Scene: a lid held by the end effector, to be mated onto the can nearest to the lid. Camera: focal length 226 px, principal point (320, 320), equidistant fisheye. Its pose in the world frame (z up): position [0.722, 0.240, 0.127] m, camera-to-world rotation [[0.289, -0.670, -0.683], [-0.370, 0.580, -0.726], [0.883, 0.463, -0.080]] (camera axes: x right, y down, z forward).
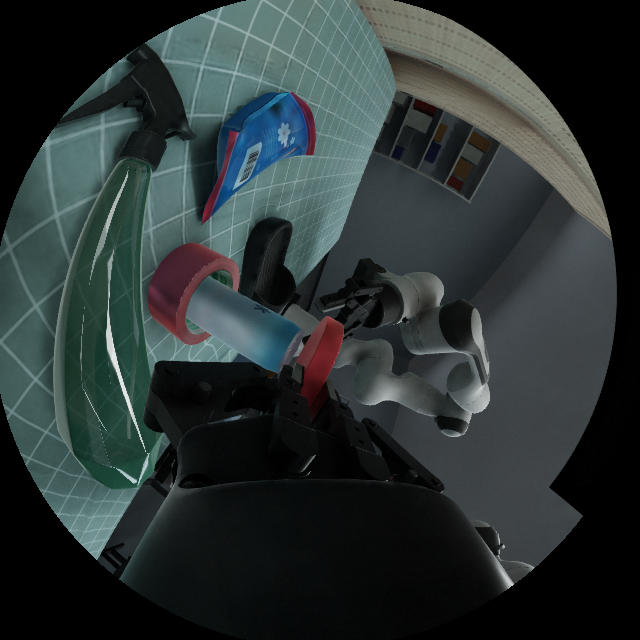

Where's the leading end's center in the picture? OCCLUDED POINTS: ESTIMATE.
(299, 364)

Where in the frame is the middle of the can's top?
(292, 352)

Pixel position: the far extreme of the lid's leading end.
(295, 361)

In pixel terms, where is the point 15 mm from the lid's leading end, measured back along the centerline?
(314, 372)

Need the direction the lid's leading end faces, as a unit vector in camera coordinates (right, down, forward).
[-0.87, -0.49, -0.10]

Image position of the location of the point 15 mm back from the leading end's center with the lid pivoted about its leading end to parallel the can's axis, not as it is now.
(314, 373)

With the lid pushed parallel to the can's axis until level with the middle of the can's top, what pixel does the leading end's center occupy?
(286, 357)

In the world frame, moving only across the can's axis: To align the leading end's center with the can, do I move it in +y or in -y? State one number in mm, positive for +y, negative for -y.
-15

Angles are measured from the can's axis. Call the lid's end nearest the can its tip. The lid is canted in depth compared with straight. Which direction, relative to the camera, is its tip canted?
Toward the camera

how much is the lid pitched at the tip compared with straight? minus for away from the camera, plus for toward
+10.3°

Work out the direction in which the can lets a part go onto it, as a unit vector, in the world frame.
[0.00, 0.00, -1.00]

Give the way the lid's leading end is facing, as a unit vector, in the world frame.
[0.14, 0.11, -0.98]

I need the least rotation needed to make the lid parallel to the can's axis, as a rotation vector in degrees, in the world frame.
[-6, 8, 0]
